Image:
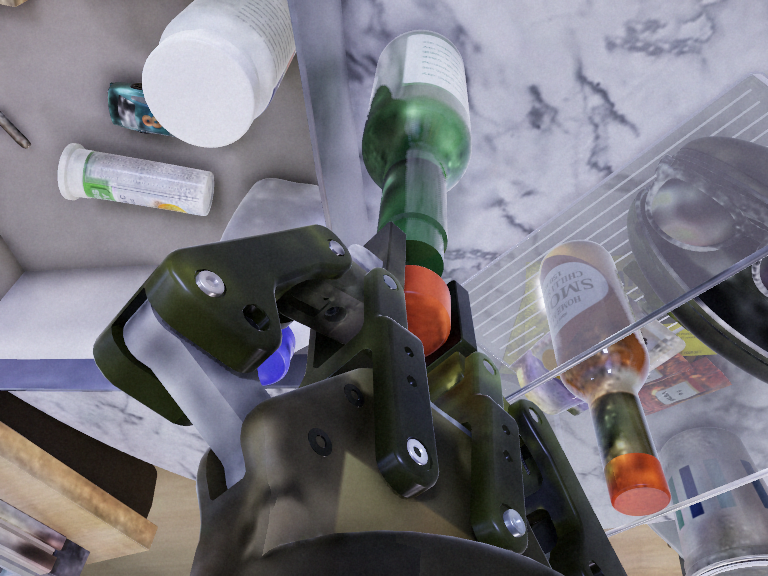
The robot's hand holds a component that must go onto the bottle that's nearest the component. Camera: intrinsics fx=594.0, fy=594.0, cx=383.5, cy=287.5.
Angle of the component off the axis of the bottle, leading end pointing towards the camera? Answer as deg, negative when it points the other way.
-8
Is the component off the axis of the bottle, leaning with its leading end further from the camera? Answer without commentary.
Yes
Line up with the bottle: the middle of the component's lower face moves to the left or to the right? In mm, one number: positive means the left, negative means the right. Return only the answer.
0.4
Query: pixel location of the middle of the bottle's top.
(410, 266)
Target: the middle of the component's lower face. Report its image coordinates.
(409, 299)
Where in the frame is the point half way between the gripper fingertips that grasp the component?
(408, 274)
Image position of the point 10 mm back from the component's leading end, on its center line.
(408, 317)
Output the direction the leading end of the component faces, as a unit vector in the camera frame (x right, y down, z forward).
[0.09, -0.54, 0.84]
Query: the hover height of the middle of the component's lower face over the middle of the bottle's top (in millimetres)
16.3 mm
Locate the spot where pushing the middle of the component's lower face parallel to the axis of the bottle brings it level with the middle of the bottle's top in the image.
(411, 267)
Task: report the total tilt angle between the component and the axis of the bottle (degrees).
8 deg
